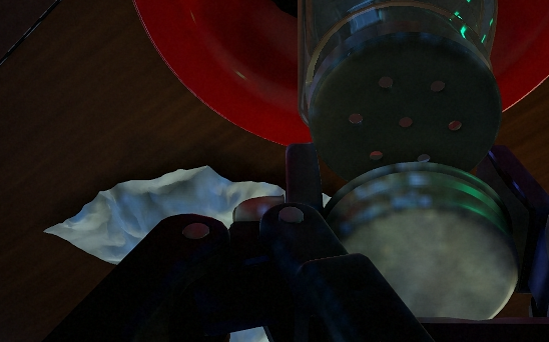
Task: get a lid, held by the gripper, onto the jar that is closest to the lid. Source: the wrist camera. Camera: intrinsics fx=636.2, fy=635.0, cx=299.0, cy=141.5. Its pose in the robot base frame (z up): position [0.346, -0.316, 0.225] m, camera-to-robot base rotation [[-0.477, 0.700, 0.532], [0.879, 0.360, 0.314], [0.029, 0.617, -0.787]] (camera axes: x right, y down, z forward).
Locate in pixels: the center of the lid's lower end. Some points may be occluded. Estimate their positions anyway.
(413, 240)
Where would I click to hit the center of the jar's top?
(405, 124)
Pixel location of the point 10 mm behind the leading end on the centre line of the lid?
(420, 273)
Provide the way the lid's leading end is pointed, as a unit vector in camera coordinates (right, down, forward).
[-0.01, -0.59, 0.81]
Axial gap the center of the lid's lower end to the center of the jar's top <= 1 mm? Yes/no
No
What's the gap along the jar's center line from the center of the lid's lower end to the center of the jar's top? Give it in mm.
5.7 mm
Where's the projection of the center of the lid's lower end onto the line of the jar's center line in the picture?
(410, 141)
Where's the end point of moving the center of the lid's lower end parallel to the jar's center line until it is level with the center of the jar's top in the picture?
(409, 222)
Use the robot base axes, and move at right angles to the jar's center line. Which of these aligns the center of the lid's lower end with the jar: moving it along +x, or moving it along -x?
-x
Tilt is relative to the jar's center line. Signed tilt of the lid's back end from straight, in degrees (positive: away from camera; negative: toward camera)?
-2°
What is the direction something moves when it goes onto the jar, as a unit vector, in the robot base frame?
[0.00, 0.00, -1.00]
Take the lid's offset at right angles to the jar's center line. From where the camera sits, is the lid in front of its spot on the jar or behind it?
behind
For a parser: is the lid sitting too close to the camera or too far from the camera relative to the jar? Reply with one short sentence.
It is too far from the camera.
